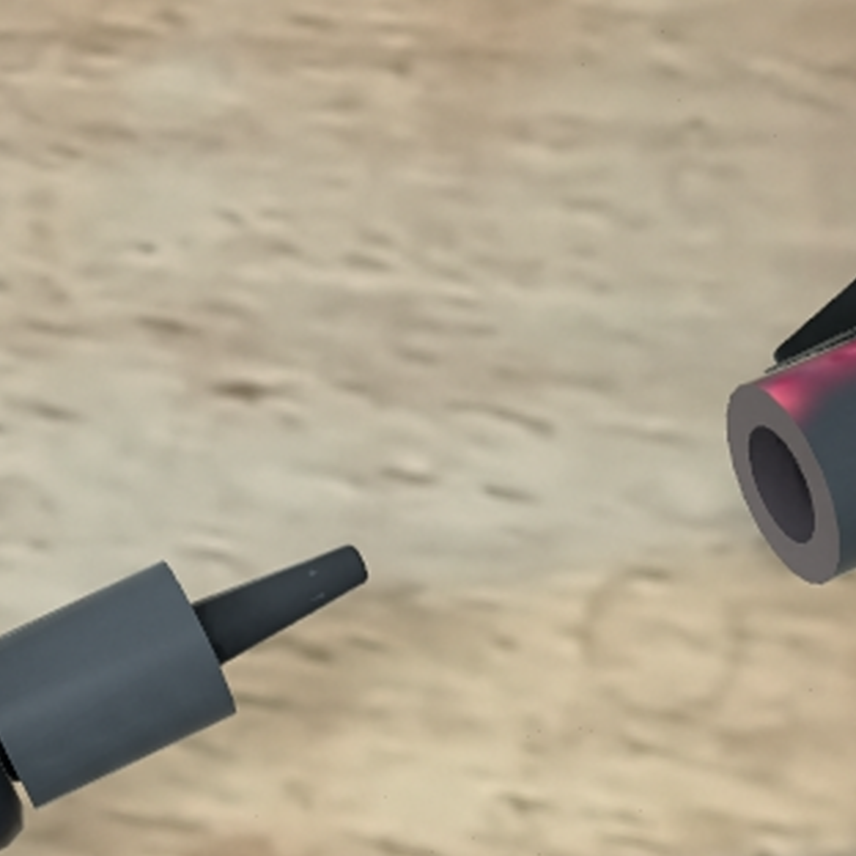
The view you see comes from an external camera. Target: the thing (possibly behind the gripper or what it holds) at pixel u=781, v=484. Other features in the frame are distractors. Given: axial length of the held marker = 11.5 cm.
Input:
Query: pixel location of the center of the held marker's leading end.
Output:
(361, 561)

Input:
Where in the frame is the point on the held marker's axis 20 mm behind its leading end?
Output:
(98, 685)

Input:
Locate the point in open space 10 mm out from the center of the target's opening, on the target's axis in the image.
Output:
(658, 537)

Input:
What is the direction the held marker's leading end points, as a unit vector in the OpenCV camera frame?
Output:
[0.89, -0.43, 0.17]

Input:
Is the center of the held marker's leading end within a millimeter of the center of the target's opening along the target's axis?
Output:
No

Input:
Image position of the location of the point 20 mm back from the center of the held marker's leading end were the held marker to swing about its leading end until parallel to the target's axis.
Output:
(93, 672)

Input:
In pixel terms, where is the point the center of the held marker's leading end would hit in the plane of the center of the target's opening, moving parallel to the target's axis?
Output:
(732, 407)

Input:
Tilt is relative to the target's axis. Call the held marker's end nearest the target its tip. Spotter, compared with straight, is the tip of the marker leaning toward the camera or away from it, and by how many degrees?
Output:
Toward the camera, 4°

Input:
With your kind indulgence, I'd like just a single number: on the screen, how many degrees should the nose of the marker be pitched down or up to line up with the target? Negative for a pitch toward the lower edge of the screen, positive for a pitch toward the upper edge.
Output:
-3°

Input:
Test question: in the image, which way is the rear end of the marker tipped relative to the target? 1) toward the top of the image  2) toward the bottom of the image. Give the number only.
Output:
2

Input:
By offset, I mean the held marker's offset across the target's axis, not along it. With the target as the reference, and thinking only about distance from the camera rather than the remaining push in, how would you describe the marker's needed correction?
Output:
Closer to the camera
